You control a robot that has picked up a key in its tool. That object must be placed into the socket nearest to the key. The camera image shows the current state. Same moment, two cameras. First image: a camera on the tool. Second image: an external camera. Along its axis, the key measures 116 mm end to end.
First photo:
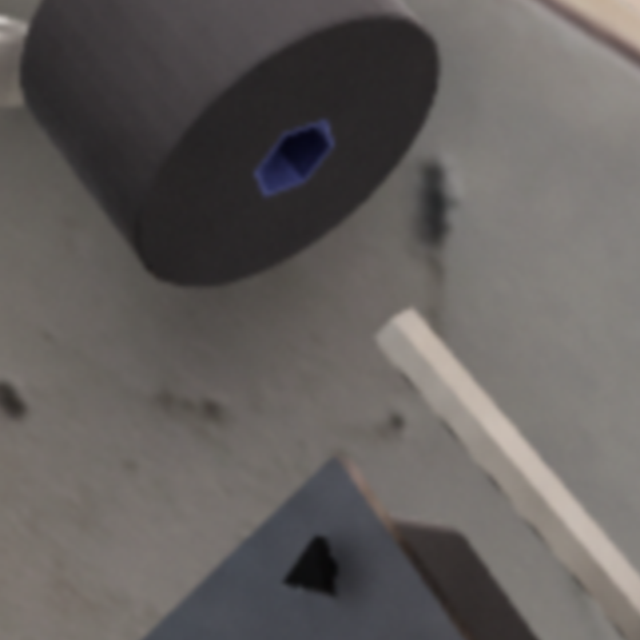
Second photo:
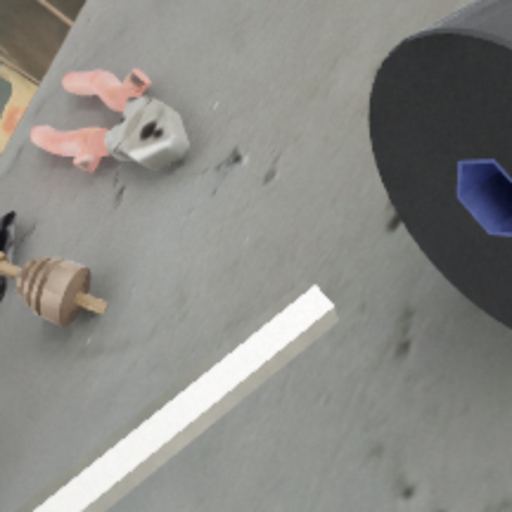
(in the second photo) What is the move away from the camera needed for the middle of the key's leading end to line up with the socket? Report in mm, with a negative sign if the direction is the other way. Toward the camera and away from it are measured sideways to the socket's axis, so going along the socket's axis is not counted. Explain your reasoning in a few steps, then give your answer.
The second photo: leading end at [321, 300], socket at [491, 198]
The first photo: leading end at [393, 325], socket at [294, 158]
Let g be the gap along the axis, d the offset away from the second photo's camera, and s the offset downward in the second photo
s ≈ -0.7 mm
In the second photo it looks 25.1 mm out along the axis: 0.83 g + 0.56 d = 25.1
In the first photo it looks -4.3 mm across the axis (right is positive): -0.7 d + 0.72 s = -4.3
Solving: g = 26.6 mm, d = 5.4 mm
Answer: -5.4
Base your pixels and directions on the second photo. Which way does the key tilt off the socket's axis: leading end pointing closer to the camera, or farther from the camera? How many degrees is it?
6 degrees closer
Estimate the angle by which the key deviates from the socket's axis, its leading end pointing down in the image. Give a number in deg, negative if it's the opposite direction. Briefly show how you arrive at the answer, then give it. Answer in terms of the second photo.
Leading end at [321, 300]
30 mm back along its center line: [150, 440]
If it were straight, that would be at [136, 418]
The difference has a component of 27.0 px down in the image
At about 7.85 px/mm, that's 27.0 / 7.85 = 3.4 mm
Its back end leans asin(3.4 / 30) = 7° that way, so its leading end points up in the image
Answer: -7
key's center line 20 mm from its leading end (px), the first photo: [492, 441]
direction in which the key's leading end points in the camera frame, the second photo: [0.78, -0.61, 0.12]
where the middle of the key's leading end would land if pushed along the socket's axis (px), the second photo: [468, 206]
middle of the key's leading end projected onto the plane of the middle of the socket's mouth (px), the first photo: [278, 188]
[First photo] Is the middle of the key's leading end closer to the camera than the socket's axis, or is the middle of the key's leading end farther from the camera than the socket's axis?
farther
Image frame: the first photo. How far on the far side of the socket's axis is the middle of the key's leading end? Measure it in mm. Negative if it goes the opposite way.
3.4
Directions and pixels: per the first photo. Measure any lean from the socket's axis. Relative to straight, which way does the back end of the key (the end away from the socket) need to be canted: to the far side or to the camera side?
Camera side
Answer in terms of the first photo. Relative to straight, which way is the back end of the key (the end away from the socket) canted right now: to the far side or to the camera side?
Far side
